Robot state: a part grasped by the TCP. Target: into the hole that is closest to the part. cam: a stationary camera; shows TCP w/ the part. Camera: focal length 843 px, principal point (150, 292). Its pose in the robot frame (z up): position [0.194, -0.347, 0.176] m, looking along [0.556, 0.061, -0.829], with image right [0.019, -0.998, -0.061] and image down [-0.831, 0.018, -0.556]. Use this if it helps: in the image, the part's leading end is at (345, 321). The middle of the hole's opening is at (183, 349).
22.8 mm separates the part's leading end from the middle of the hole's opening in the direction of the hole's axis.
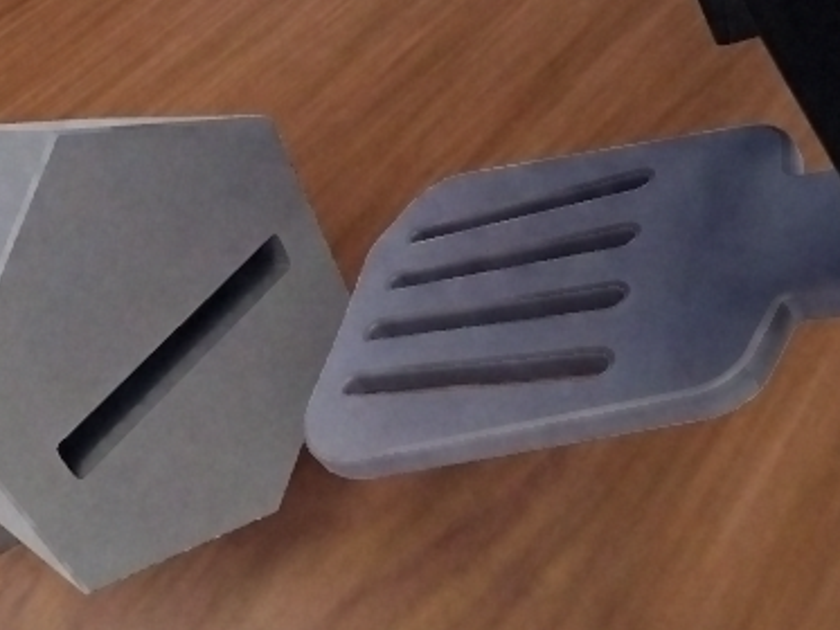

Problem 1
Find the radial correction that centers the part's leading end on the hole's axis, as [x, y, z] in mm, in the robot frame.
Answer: [-7.1, 3.6, -3.1]
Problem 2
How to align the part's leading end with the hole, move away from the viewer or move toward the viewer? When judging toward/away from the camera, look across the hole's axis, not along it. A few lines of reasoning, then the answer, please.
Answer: Leading end at (345, 321), hole at (183, 349)
Gap along the axis ≈ 22.8 mm
Pushed straight in, it lands at (210, 290)
Its miss has a component of 9.8 px away from the viewer
Scale that way ≈ 5.83 px/mm
Offset = 9.8 / 5.83 = 1.7 mm
Answer: Toward
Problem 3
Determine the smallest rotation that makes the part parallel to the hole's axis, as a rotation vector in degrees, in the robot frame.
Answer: [5, -13, -11]
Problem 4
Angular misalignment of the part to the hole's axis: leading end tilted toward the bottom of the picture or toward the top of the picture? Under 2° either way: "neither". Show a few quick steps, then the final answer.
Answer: Leading end at (345, 321)
30 mm back along its center line: (636, 274)
If it were straight, that would be at (633, 389)
The difference has a component of 111.9 px toward the top of the picture
At about 12.33 px/mm, that's 111.9 / 12.33 = 9.1 mm
Its tail end leans asin(9.1 / 30) = 18° that way, so its leading end points toward the bottom of the picture
Answer: Down
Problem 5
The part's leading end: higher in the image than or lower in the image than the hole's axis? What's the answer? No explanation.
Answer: Higher
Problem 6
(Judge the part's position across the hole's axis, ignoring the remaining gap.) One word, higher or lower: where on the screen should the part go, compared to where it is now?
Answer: lower
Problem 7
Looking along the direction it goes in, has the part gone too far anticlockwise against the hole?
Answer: Yes
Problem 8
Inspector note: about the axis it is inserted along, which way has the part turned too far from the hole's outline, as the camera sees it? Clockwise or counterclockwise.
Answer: counterclockwise
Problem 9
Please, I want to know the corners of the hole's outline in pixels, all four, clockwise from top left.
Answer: (53, 448), (276, 231), (292, 266), (79, 483)
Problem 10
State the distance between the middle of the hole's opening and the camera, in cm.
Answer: 10.9 cm
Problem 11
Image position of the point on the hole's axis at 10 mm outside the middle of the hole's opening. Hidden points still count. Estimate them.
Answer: (235, 366)
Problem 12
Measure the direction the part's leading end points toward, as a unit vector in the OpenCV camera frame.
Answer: [-0.61, 0.16, 0.78]
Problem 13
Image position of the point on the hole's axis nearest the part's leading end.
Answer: (315, 393)
